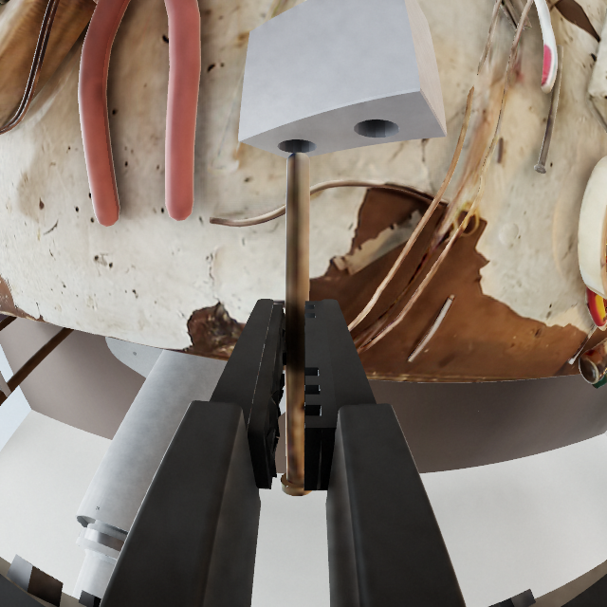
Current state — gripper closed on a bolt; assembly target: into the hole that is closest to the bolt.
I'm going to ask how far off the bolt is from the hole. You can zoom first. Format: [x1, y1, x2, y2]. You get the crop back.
[190, 70, 370, 250]
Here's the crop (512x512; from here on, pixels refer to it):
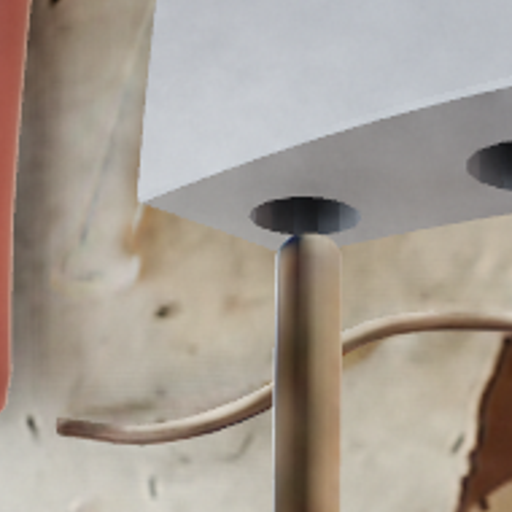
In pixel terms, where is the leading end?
(309, 242)
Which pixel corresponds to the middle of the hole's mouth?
(305, 217)
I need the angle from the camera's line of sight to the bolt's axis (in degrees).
65°
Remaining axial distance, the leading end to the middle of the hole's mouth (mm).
5 mm
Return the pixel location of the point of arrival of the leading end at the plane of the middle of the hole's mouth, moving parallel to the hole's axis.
(310, 187)
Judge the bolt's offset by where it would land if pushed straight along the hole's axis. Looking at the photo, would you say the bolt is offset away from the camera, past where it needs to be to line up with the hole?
No
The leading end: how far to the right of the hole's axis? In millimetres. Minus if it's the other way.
0
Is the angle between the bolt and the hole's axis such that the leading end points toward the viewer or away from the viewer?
Away
